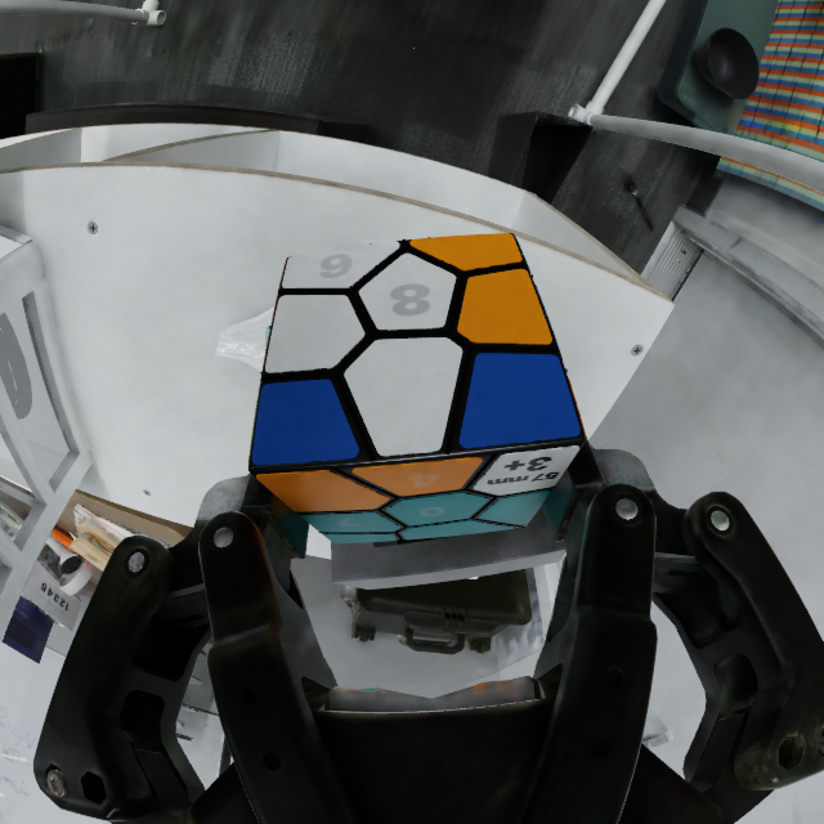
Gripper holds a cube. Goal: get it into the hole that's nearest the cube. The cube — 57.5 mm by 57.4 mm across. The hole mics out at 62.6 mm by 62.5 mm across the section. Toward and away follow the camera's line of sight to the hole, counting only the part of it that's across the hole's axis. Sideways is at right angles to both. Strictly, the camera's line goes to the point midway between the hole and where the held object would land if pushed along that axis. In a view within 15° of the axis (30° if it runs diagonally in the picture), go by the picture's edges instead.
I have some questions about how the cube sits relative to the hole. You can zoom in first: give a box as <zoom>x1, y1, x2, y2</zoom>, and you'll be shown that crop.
<zoom>110, 200, 610, 700</zoom>
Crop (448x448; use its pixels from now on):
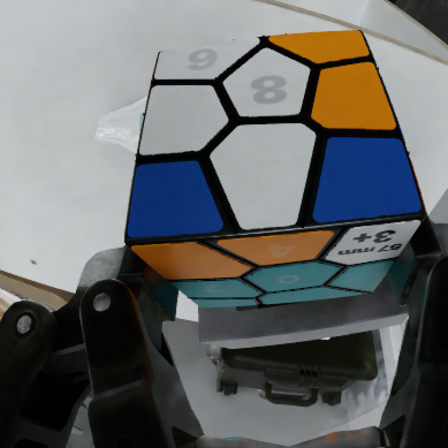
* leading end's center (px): (279, 223)
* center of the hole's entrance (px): (296, 235)
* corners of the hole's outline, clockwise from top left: (230, 190), (350, 165), (377, 288), (236, 311)
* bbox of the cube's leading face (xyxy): [198, 149, 374, 309]
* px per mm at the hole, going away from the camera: 2.0
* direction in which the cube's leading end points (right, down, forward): [0.08, 0.50, 0.86]
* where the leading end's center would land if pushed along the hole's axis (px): (300, 257)
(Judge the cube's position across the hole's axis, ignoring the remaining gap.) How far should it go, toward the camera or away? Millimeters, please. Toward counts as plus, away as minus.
-10.1 mm
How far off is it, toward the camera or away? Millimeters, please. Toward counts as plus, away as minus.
+10.1 mm
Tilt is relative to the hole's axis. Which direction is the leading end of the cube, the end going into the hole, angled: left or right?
left
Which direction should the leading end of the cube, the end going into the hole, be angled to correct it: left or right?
right
